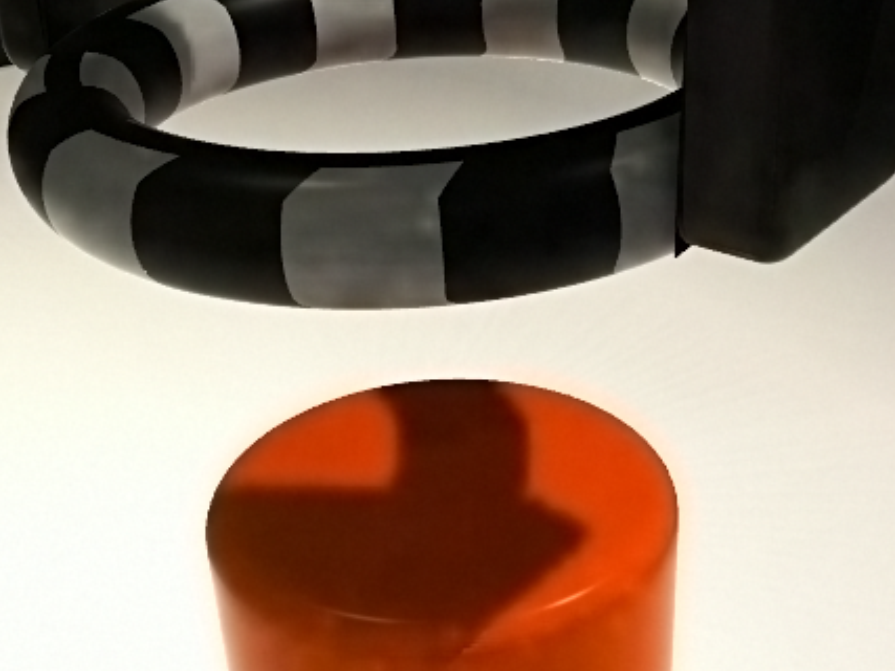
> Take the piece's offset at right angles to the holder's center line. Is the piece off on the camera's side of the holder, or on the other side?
the other side
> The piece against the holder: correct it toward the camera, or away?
toward the camera
